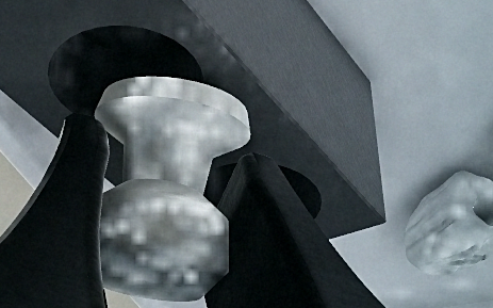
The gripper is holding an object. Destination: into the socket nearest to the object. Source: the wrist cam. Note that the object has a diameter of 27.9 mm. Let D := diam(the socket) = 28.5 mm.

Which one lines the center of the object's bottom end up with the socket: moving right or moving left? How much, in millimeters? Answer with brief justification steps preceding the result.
Leading end at (174, 106), socket at (125, 81)
Gap along the axis ≈ 5.0 mm
Pushed straight in, it lands at (176, 85)
Its miss has a component of 51.0 px right
Scale that way ≈ 5.46 px/mm
Offset = 51.0 / 5.46 = 9.3 mm
Final answer: Left, 9.3 mm
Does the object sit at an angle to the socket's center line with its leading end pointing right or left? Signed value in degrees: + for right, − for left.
4
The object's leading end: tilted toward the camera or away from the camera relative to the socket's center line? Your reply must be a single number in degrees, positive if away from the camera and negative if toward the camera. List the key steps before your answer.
If it were straight, the object would be seen about 50° from end-on
It's seen about 69° from end-on
Its rear end leans 69 - 50 = 19° away from the camera, so its leading end points toward the camera
Final answer: -19
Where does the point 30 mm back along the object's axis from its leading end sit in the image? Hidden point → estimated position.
(150, 271)
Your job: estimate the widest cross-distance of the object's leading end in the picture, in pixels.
149 px
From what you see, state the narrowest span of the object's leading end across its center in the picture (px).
54 px
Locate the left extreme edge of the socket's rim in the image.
(47, 73)
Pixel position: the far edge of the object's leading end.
(172, 131)
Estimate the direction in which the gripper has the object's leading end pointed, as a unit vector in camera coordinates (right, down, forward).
[0.15, -0.92, 0.37]
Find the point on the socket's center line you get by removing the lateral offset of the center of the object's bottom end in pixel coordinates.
(123, 101)
